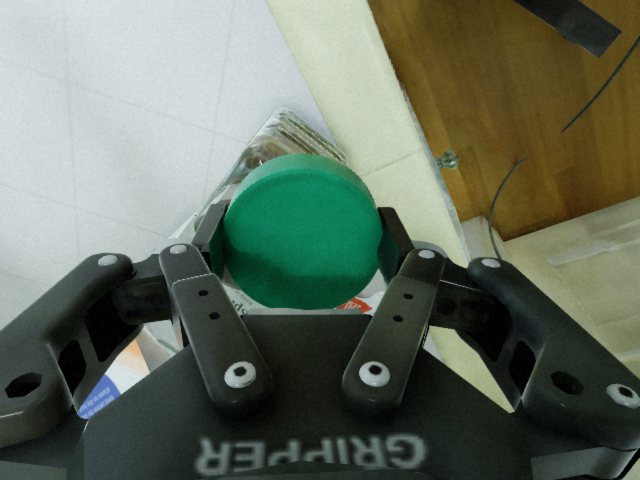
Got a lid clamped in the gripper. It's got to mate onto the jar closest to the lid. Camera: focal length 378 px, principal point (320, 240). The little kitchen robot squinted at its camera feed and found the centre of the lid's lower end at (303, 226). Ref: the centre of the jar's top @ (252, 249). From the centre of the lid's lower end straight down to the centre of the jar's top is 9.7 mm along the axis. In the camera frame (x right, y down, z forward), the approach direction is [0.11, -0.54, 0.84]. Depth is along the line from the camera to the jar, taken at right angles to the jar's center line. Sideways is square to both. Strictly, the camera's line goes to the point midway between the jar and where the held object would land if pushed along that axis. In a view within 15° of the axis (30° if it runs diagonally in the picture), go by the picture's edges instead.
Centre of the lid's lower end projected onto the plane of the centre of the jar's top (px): (306, 216)
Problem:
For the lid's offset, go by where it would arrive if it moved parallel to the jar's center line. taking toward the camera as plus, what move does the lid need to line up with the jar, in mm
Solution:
-29 mm
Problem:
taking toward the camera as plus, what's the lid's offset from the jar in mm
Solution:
+29 mm
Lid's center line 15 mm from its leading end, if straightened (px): (298, 245)
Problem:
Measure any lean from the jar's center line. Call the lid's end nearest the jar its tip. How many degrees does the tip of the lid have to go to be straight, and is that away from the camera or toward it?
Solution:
8°, toward the camera
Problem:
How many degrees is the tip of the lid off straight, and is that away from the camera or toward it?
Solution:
8°, away from the camera
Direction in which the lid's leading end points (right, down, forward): [-0.04, -0.46, 0.89]
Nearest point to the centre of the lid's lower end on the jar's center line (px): (247, 260)
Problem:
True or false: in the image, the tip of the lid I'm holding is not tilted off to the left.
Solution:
False
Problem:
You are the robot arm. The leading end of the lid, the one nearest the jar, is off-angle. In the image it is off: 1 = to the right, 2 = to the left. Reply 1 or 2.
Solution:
2
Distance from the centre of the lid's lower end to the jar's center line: 35 mm
